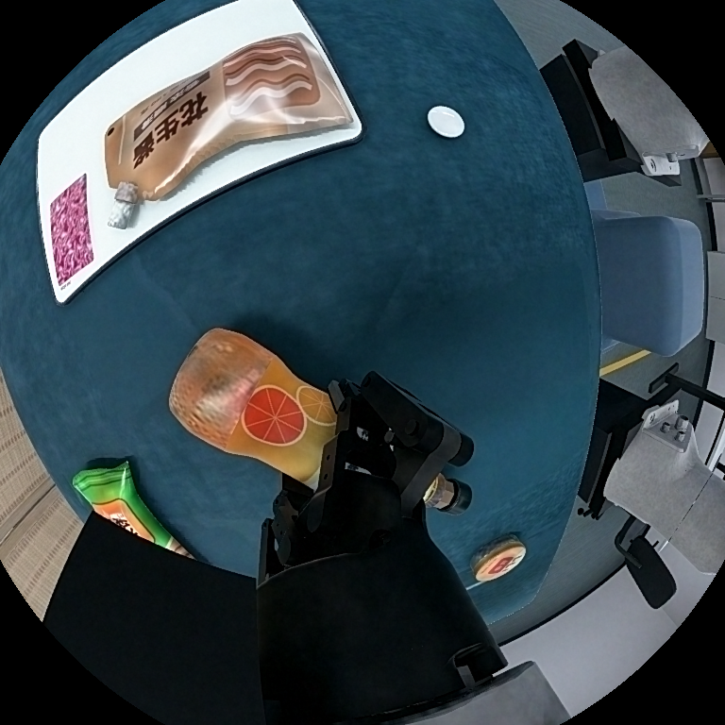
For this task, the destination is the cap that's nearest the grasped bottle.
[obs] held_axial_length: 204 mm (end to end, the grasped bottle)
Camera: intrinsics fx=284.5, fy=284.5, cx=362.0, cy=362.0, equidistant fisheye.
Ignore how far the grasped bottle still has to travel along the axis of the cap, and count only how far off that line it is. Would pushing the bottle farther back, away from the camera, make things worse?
No
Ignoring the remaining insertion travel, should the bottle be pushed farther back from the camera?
Yes.
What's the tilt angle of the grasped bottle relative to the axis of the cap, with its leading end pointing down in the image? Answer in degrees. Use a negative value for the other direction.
0.1
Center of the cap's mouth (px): [446, 494]
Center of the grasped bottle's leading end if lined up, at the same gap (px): [442, 492]
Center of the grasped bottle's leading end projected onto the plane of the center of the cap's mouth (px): [447, 495]
